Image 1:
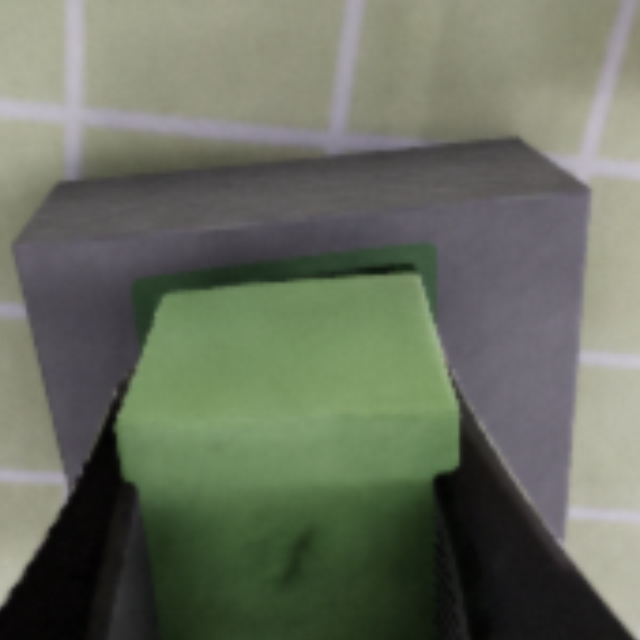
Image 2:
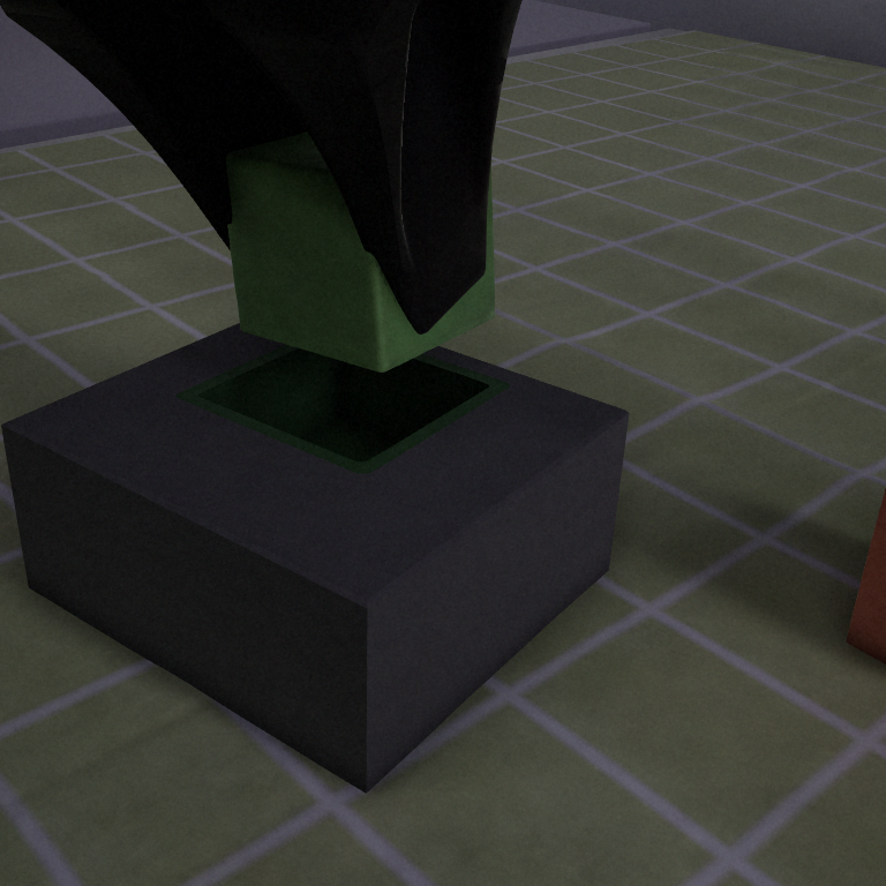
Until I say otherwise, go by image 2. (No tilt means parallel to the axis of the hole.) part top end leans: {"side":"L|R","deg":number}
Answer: {"side":"L","deg":3}

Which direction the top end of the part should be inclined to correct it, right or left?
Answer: It should be inclined to the right.

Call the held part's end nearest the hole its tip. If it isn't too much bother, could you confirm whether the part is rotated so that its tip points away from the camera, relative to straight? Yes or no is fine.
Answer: No

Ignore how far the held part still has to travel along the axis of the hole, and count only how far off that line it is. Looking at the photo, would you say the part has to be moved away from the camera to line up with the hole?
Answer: No

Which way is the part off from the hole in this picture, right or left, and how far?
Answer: Right, 4 mm

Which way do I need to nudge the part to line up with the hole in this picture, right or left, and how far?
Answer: Left, 4 mm

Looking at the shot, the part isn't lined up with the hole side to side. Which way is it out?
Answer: Right
